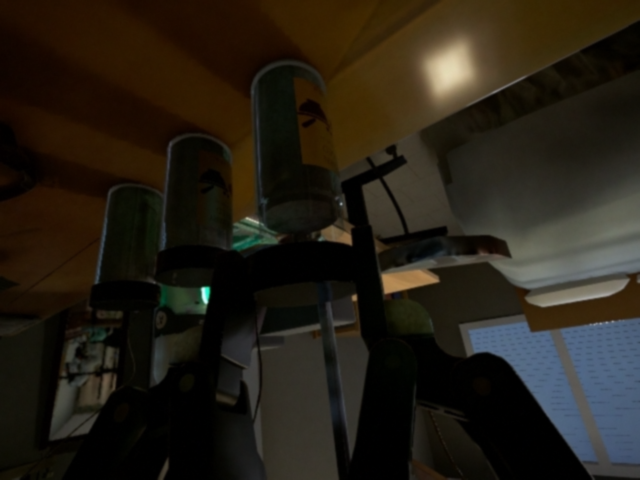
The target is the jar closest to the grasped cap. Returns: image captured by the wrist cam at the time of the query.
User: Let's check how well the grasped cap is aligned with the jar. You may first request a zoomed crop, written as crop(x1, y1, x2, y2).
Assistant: crop(160, 110, 390, 340)
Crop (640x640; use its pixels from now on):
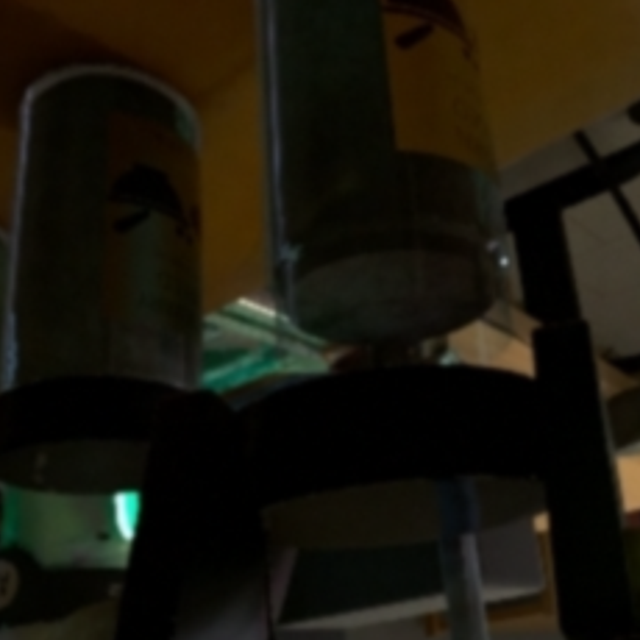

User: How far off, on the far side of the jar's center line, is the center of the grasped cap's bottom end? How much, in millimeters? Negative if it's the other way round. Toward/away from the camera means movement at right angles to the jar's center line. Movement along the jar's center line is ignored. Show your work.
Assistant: Leading end at (393, 422), jar at (392, 303)
Gap along the axis ≈ 28.0 mm
Pushed straight on, it lands at (376, 242)
Its miss has a component of 61.9 px to the near side
Scale that way ≈ 2.94 px/mm
Offset = 61.9 / 2.94 = 21.1 mm
Answer: -21.1

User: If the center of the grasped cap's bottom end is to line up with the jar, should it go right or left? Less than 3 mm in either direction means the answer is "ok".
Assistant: ok
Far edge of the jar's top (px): (396, 345)
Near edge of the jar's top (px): (387, 250)
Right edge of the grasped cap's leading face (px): (555, 406)
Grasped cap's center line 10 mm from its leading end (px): (400, 495)
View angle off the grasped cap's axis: 73 degrees
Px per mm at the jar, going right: 5.9
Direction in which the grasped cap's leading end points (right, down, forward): [-0.11, -0.93, 0.35]
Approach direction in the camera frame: [-0.11, -0.92, 0.37]
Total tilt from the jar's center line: 1 degree
